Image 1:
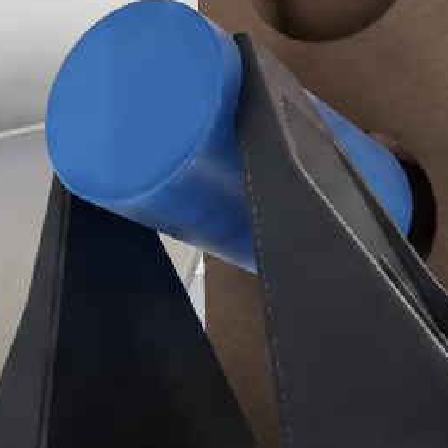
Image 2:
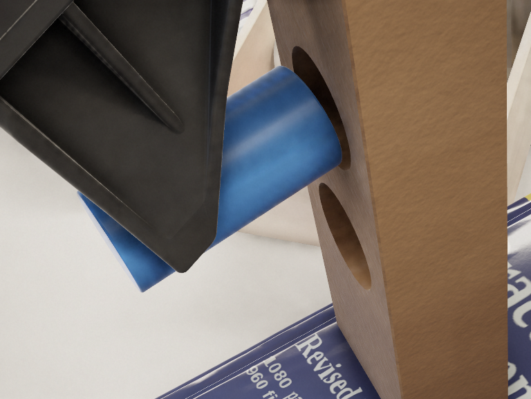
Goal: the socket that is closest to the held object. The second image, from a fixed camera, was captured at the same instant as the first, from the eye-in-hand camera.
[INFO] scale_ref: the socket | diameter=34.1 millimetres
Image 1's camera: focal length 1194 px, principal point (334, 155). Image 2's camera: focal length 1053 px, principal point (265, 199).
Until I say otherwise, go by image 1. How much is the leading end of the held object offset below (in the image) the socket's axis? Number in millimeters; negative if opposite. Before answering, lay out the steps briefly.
Leading end at (336, 216), socket at (342, 222)
Gap along the axis ≈ 3.3 mm
Pushed straight in, it lands at (342, 220)
Its miss has a component of 1.5 px up in the image
Scale that way ≈ 5.5 px/mm
Offset = 1.5 / 5.5 = 0.3 mm
=> -0.3

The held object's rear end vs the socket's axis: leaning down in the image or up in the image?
Up

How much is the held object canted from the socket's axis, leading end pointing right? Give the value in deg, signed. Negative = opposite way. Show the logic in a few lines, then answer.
Leading end at (336, 216)
50 mm back along its center line: (170, 121)
If it were straight, that would be at (220, 134)
The difference has a component of 52.5 px left
At about 6.63 px/mm, that's 52.5 / 6.63 = 7.9 mm
Its rear end leans asin(7.9 / 50) = 9° that way, so its leading end points right
=> 9
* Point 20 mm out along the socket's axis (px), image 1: (304, 194)
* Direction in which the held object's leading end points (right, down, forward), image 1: [0.47, 0.31, 0.83]
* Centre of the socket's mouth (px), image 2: (320, 109)
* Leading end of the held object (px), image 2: (309, 115)
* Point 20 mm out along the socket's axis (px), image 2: (248, 139)
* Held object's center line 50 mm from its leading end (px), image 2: (142, 221)
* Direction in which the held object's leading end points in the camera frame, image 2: [0.82, -0.53, 0.19]
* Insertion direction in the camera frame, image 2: [0.91, -0.40, 0.14]
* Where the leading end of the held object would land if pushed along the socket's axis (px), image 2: (320, 110)
